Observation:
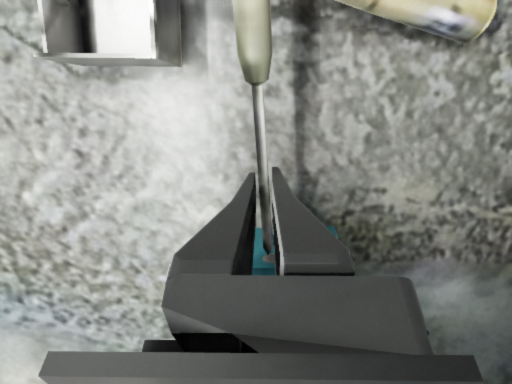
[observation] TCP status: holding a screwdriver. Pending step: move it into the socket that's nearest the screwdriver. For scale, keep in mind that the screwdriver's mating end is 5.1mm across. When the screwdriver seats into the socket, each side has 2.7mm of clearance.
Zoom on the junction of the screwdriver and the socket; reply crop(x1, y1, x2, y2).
crop(210, 200, 310, 300)
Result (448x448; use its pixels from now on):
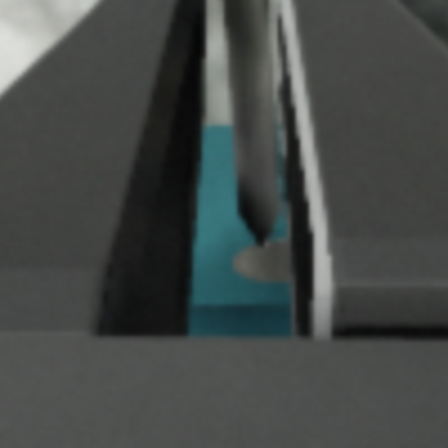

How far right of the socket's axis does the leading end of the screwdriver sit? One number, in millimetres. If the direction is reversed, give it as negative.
-2

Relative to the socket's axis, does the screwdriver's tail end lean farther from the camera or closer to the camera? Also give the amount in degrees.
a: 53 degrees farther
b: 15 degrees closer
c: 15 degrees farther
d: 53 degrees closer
b

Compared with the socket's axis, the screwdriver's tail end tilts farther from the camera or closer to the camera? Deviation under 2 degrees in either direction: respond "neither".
closer
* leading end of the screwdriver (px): (262, 243)
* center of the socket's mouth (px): (283, 260)
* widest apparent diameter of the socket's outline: 90 px
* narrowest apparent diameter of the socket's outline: 38 px
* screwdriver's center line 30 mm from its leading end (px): (247, 29)
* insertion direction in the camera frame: [0.08, 0.97, 0.25]
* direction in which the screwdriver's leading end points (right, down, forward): [0.07, 0.87, 0.50]
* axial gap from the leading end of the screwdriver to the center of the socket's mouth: 2 mm
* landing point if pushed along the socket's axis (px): (263, 259)
